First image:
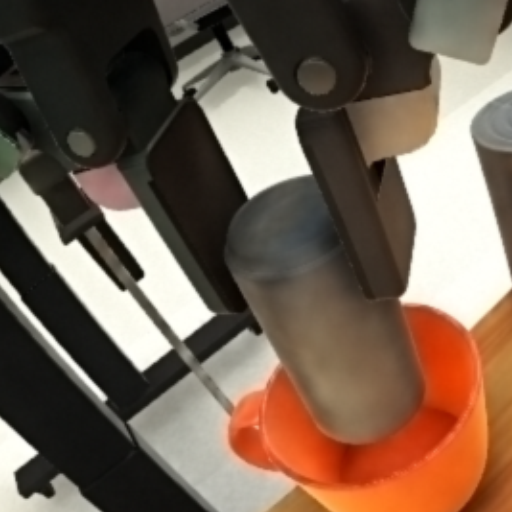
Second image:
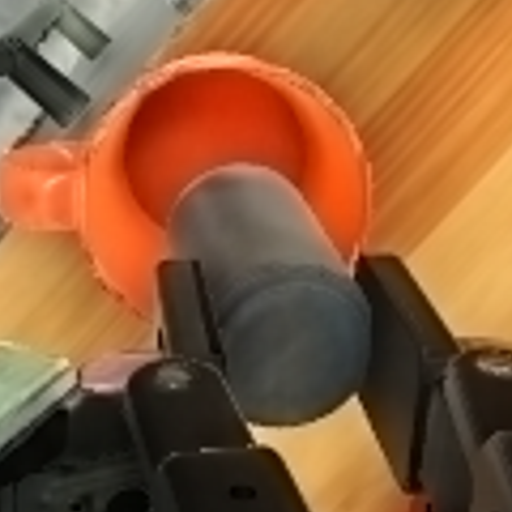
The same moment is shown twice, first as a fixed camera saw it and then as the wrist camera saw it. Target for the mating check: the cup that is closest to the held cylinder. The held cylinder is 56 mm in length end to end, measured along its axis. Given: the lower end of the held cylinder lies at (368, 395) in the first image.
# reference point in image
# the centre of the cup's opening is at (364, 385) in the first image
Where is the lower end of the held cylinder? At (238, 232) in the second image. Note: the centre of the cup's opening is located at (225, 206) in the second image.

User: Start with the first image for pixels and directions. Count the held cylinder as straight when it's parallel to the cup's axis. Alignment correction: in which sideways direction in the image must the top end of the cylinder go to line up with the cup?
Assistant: Left
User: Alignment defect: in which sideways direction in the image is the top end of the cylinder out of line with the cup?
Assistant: Right
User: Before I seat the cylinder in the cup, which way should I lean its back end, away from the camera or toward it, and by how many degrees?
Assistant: Away from the camera, by 4 degrees.
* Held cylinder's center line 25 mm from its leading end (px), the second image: (259, 281)
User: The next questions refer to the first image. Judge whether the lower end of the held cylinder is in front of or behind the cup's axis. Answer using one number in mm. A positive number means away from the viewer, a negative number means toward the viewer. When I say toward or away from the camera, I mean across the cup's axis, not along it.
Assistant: -5.3
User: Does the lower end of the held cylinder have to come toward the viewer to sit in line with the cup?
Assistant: No
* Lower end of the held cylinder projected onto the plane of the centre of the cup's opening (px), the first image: (370, 399)
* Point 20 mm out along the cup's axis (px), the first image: (334, 331)
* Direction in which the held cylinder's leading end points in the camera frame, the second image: [-0.05, -0.28, 0.96]
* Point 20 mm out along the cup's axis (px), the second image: (231, 239)
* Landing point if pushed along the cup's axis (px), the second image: (237, 229)
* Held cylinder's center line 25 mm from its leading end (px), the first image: (337, 325)
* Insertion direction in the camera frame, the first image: [0.41, 0.73, 0.55]
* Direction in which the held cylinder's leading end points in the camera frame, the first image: [0.34, 0.72, 0.60]
